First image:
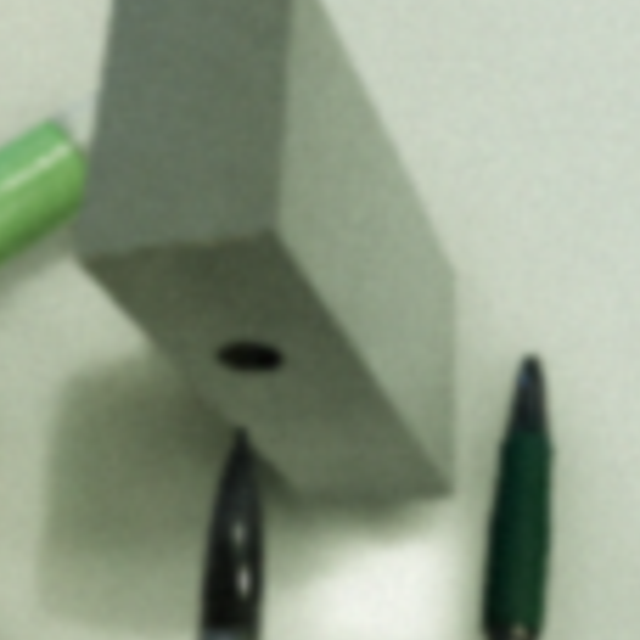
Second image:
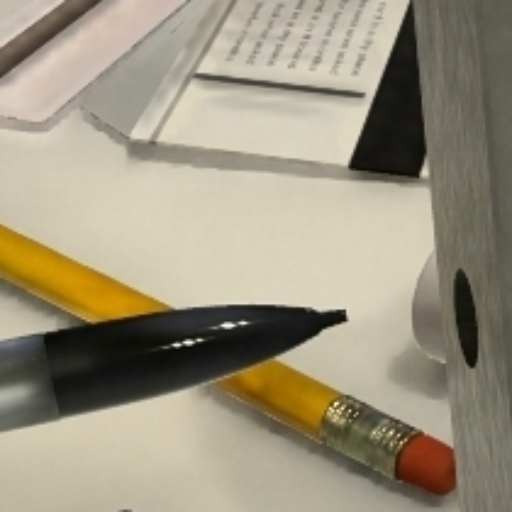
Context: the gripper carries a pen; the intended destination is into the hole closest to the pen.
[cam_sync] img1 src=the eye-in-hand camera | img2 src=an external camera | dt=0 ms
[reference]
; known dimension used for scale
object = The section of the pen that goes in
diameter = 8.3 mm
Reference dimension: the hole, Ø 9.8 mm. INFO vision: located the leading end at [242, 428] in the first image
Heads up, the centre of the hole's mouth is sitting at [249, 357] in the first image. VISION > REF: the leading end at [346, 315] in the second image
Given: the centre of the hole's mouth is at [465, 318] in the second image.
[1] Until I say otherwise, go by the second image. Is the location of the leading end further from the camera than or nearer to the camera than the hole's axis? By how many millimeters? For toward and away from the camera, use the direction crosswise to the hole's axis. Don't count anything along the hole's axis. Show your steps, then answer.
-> The second image: leading end at [346, 315], hole at [465, 318]
The first image: leading end at [242, 428], hole at [249, 357]
Let g be the gap along the axis, d the offset away from the second image's camera, and s the offset downward in the second image
s ≈ -1.8 mm
In the second image it looks 11.2 mm out along the axis: 0.98 g + 0.2 d = 11.2
In the first image it looks -0.3 mm across the axis (right is positive): -0.84 d + 0.54 s = -0.3
Solving: g = 11.6 mm, d = -0.8 mm
So: Nearer, 0.8 mm

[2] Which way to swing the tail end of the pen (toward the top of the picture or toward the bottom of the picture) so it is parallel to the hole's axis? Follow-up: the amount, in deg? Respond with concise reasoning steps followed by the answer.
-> Leading end at [346, 315]
30 mm back along its center line: [36, 379]
If it were straight, that would be at [32, 356]
The difference has a component of 23.4 px toward the bottom of the picture
At about 10.66 px/mm, that's 23.4 / 10.66 = 2.2 mm
Its tail end leans asin(2.2 / 30) = 4° that way, so its leading end points toward the top of the picture
So: Up, 4°

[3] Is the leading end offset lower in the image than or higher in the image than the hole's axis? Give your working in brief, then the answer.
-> Leading end at [346, 315], hole at [465, 318]
Gap along the axis ≈ 11.6 mm
Pushed straight in, it lands at [465, 299]
Its miss has a component of 18.8 px toward the top of the picture
Scale that way ≈ 10.44 px/mm
Offset = 18.8 / 10.44 = 1.8 mm
So: Higher

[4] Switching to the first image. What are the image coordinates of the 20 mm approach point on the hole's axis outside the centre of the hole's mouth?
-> [239, 491]

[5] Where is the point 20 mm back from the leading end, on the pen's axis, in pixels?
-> [233, 572]

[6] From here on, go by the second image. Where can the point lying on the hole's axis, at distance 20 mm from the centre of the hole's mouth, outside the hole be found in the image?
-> [260, 345]

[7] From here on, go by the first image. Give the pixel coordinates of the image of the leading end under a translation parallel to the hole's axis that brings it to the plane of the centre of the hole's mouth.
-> [247, 351]

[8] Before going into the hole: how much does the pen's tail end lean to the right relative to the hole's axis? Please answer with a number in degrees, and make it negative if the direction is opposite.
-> 1

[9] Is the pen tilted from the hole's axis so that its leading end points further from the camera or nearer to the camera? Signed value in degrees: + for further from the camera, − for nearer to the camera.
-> -4

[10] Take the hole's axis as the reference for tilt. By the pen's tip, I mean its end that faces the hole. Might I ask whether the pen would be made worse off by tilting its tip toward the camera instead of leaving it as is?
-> Yes
